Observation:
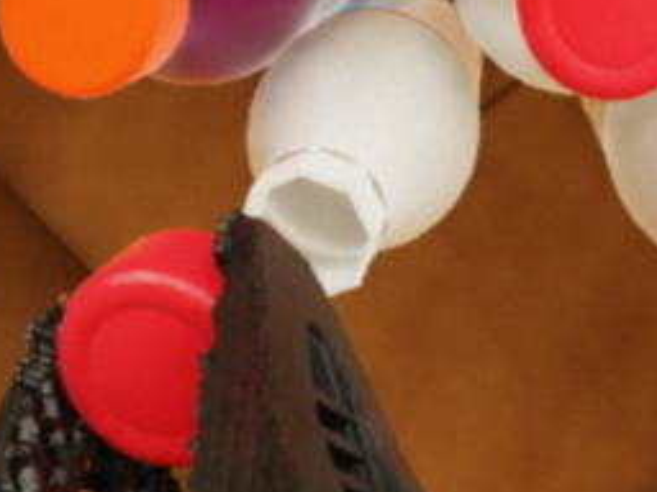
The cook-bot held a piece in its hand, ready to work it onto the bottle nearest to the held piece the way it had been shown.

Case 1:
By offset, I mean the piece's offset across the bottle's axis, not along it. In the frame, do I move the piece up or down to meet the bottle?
up
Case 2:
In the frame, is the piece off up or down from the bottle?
down
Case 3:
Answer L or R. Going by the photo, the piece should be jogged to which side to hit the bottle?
R
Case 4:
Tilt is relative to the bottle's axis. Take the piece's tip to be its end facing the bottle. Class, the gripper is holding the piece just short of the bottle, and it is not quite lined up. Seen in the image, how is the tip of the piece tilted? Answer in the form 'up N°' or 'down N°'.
down 4°
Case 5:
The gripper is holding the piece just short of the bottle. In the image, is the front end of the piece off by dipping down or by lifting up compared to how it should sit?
down
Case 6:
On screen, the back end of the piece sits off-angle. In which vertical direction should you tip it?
Down
